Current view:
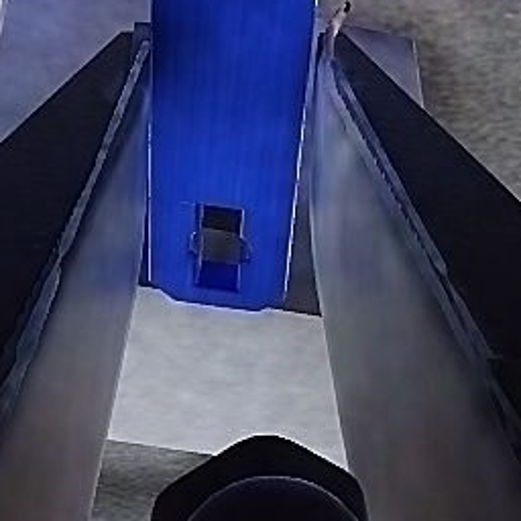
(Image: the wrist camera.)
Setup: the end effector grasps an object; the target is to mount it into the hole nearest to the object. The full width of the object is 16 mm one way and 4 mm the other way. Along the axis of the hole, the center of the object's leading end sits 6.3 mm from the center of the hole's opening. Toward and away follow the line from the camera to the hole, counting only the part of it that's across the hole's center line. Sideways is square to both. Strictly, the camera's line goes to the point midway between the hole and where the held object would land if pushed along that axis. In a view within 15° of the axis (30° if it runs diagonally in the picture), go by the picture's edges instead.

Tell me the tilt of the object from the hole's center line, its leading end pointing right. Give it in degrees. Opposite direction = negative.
+14

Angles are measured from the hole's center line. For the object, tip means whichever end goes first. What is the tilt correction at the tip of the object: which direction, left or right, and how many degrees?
Left, 14°

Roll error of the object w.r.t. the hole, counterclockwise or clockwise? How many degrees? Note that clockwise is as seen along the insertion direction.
clockwise, 8°

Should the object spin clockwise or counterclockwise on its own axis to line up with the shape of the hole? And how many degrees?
counterclockwise, 8°

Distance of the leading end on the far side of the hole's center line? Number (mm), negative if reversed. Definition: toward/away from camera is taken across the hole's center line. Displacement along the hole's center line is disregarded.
-15.1

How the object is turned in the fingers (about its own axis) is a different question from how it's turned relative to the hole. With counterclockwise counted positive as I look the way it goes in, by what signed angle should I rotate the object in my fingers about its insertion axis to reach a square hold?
8°

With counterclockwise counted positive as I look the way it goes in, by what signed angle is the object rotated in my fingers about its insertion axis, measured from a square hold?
-8°

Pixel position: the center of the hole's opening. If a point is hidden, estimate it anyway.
[208, 209]

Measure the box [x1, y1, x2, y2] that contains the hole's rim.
[141, 178, 272, 239]

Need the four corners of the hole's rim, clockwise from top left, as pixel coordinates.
[144, 178], [272, 202], [272, 239], [141, 216]

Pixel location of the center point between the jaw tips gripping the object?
[229, 79]

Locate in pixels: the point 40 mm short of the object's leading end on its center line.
[231, 60]

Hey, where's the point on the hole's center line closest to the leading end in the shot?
[222, 180]

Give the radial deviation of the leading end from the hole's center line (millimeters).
16.1 mm
